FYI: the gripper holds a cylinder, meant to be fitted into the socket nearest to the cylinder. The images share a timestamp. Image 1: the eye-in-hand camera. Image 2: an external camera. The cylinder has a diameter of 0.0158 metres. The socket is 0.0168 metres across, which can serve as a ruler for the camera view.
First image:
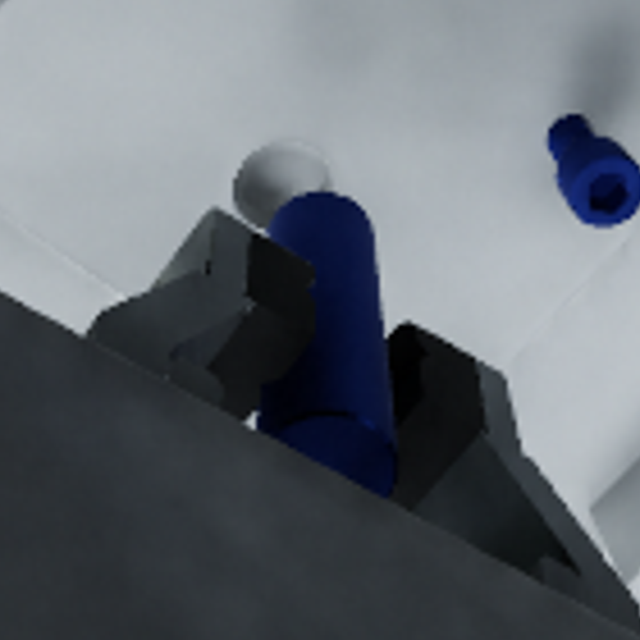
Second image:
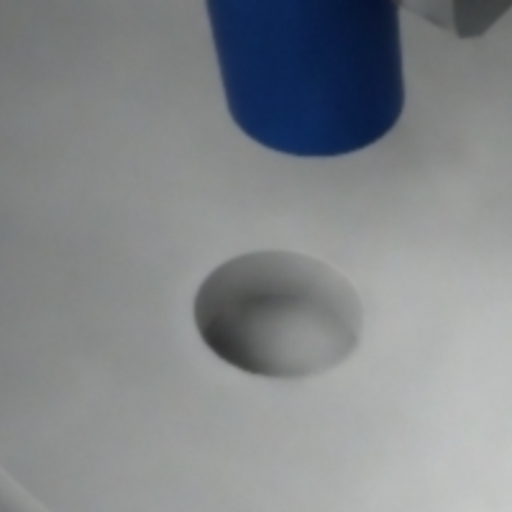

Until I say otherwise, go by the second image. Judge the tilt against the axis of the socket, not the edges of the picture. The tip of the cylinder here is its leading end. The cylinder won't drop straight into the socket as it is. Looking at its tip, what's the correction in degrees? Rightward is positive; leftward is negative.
-7°

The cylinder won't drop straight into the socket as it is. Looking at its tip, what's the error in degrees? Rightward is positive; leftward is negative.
+7°
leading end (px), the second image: (316, 98)
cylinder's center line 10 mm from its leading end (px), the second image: (304, 11)
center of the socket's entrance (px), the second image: (280, 311)
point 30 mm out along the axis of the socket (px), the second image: (279, 95)

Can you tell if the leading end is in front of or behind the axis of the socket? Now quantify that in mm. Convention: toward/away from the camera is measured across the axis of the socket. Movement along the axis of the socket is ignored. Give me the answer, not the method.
behind, 4.8 mm
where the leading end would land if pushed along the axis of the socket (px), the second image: (312, 277)
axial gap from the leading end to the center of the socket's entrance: 25.5 mm
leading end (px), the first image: (320, 237)
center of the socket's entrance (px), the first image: (283, 188)
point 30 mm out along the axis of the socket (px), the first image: (304, 286)
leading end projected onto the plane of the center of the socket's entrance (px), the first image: (300, 160)
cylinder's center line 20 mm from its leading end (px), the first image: (322, 317)

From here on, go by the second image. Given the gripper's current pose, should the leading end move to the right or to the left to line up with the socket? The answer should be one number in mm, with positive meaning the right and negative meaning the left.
-3.2

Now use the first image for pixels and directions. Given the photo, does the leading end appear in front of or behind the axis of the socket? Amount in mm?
in front, 4.3 mm

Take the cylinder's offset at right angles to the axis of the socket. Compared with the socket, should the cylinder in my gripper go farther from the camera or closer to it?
It should go farther from the camera.
